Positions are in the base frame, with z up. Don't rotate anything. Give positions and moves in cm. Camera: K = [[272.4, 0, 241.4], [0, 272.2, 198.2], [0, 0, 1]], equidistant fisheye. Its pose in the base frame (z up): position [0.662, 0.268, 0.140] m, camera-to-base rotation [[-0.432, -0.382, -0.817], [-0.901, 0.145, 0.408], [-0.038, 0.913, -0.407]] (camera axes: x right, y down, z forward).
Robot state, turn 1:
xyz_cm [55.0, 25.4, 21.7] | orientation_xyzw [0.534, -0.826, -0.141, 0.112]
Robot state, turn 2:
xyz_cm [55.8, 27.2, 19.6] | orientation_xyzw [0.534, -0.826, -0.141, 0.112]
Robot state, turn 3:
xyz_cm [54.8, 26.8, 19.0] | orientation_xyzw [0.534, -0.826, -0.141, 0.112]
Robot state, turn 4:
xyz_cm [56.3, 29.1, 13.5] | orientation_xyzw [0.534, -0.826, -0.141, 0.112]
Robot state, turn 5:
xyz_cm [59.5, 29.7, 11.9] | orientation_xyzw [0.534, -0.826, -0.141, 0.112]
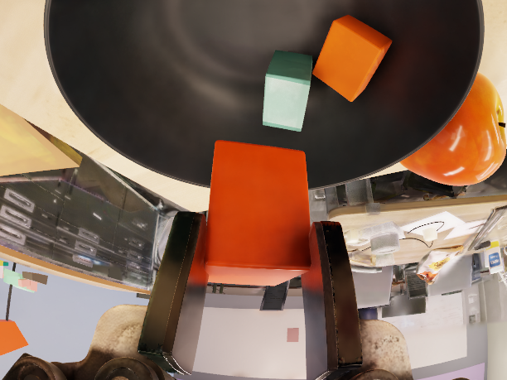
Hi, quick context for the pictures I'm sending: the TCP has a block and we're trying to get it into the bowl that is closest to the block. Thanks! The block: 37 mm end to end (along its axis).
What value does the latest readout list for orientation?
[0.534, -0.826, -0.141, 0.112]

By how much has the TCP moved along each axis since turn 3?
[4.7, 2.9, -7.1]

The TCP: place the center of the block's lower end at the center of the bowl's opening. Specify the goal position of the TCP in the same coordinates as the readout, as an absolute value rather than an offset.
[60.3, 28.8, 9.2]
